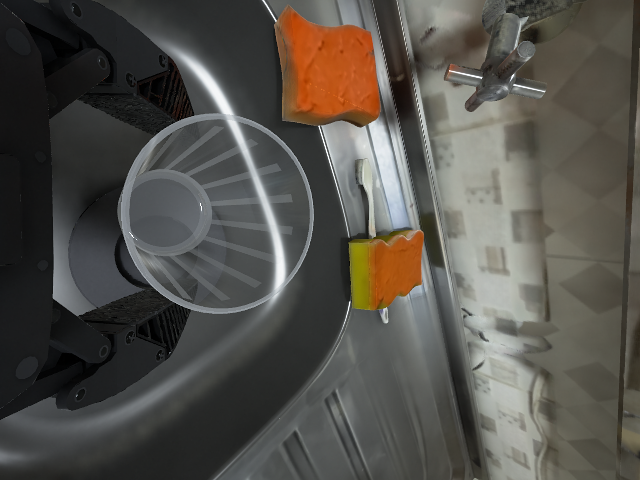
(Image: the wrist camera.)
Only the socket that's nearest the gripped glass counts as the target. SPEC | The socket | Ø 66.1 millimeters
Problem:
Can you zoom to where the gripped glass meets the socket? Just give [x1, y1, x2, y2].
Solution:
[60, 100, 300, 340]
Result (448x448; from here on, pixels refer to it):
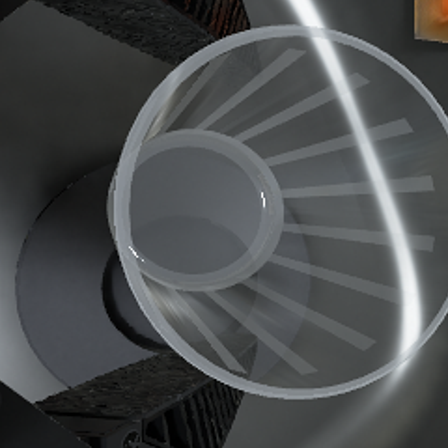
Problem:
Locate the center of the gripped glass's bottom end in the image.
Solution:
(196, 211)
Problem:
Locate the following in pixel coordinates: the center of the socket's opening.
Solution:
(185, 285)
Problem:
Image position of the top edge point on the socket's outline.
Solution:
(182, 215)
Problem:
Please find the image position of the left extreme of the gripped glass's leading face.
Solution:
(110, 210)
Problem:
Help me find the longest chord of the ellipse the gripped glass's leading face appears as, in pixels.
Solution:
159 px
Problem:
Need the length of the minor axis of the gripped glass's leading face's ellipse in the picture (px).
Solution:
143 px
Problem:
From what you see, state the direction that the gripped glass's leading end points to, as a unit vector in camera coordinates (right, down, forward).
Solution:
[-0.65, -0.08, 0.76]
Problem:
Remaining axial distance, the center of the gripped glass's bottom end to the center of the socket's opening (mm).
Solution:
Unclear when looking along the axis: roughly 19 to 50 mm. A side view would settle it.
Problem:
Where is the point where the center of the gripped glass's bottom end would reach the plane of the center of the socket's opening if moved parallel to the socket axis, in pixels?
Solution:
(178, 211)
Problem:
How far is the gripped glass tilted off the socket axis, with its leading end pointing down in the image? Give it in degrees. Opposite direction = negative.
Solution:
-1.0
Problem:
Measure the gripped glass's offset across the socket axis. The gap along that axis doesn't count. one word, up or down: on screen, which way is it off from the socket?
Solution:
up
